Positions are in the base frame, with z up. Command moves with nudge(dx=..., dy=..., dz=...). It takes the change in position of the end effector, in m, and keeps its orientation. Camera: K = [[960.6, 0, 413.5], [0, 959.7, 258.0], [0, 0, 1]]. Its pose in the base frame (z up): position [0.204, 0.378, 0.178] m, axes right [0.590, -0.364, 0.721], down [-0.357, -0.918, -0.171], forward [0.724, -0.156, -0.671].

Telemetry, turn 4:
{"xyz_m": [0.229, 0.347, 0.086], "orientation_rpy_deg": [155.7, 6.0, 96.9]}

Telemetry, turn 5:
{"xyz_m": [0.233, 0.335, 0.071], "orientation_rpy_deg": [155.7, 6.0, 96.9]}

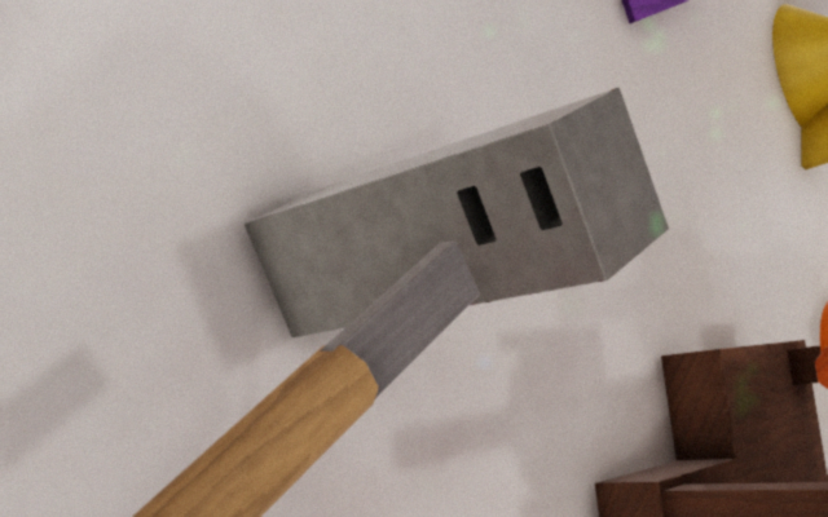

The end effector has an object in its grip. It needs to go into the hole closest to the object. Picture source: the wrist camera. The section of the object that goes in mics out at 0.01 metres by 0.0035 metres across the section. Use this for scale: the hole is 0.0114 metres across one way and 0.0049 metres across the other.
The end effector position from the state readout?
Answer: [0.233, 0.335, 0.071]
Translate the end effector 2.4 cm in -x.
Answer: nudge(dx=-0.024, dy=0.000, dz=0.000)
